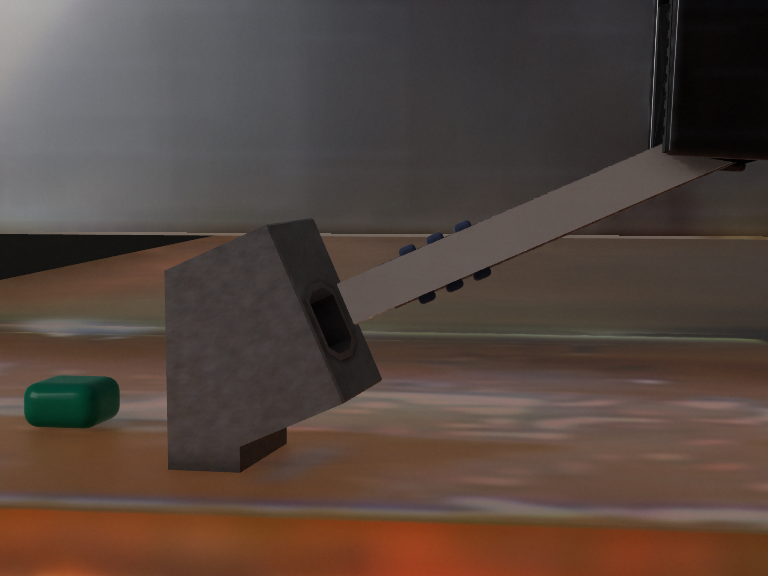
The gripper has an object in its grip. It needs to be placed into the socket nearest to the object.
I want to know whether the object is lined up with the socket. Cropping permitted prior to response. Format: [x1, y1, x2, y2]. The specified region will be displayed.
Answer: [300, 30, 740, 470]
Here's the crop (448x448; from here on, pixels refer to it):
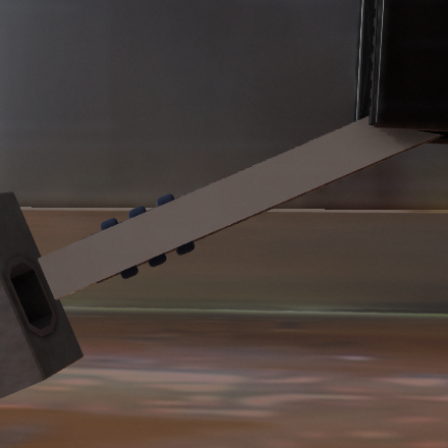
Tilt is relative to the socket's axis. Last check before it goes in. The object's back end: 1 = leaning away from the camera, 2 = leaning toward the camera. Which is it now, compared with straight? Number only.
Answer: 1
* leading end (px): [47, 279]
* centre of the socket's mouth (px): [31, 295]
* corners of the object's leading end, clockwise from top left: [37, 258], [40, 260], [57, 299], [54, 299]
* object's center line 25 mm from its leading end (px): [147, 236]
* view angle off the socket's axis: 74°
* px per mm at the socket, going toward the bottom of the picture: 4.3
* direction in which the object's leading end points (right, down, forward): [-0.92, 0.39, 0.00]
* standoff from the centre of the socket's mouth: 5.0 mm
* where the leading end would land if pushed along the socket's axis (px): [28, 288]
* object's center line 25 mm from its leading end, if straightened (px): [145, 237]
